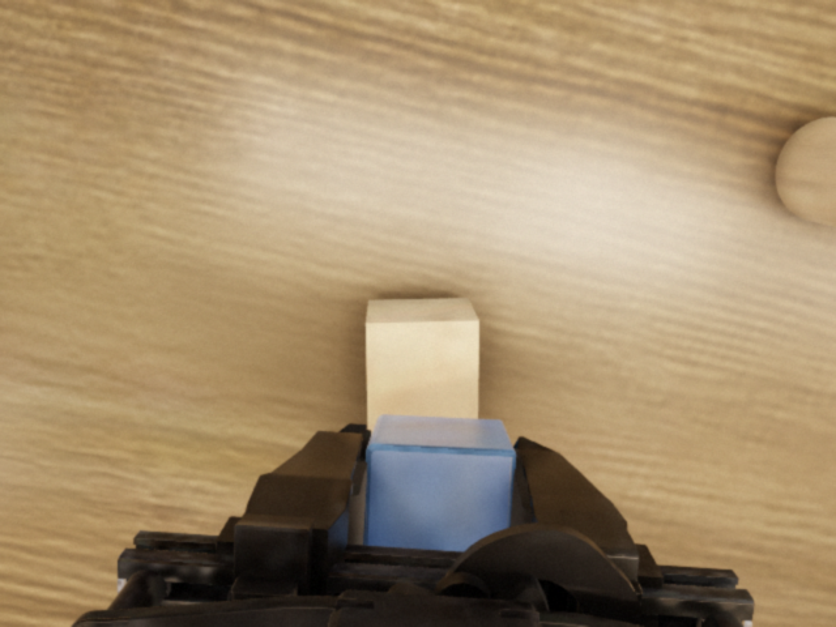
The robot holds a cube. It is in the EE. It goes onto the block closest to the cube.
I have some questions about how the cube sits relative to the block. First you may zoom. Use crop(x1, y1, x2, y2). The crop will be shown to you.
crop(180, 200, 600, 620)
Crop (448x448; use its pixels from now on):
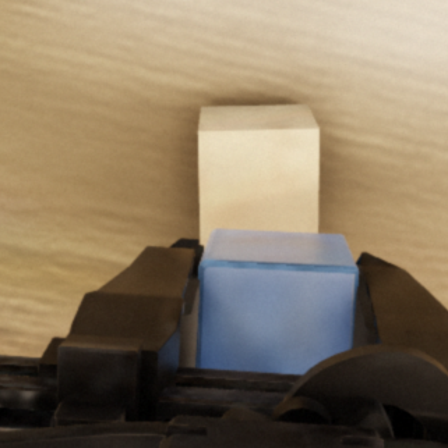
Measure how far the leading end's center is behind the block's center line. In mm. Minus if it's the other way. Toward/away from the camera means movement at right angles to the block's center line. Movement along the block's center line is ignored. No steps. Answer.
0.7
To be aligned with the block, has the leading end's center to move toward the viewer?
yes
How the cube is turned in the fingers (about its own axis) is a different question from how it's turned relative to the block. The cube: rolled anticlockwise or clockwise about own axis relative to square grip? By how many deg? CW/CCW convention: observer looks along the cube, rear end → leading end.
anticlockwise, 1 degree
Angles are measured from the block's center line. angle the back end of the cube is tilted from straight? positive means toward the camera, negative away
+10°
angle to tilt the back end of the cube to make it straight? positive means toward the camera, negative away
-10°
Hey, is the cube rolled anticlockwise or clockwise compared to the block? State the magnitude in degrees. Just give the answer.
clockwise, 3 degrees
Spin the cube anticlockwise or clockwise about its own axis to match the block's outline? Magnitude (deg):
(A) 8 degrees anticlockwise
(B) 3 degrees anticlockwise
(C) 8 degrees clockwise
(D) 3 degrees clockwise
B
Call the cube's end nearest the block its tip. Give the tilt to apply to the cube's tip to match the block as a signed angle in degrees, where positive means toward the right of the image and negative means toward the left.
-2°
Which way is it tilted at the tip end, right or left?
right
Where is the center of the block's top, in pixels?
(259,249)
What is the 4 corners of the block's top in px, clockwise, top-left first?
(196,130), (320,128), (317,359), (202,362)
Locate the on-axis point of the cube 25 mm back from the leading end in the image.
(275,335)
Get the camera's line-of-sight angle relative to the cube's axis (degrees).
16 degrees
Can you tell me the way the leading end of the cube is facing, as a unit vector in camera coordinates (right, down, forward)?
[0.02, -0.07, 1.00]
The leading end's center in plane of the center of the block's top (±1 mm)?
no
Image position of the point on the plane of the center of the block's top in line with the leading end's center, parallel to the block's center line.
(267,250)
